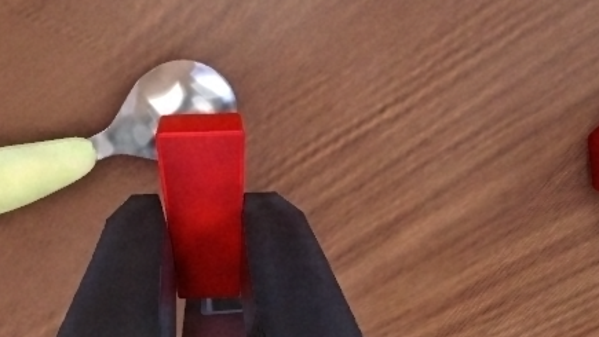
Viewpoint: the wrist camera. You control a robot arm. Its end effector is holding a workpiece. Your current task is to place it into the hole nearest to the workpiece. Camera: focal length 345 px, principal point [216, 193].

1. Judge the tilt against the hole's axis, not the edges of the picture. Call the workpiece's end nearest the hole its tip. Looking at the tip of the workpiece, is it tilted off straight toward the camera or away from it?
Away
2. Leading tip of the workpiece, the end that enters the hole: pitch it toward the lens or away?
Toward the lens
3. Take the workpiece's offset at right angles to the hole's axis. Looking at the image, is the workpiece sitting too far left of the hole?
Yes
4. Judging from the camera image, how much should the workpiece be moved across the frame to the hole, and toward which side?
8.5 mm toward the right
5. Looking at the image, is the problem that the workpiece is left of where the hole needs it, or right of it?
It's left of it.
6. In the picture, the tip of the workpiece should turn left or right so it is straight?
right
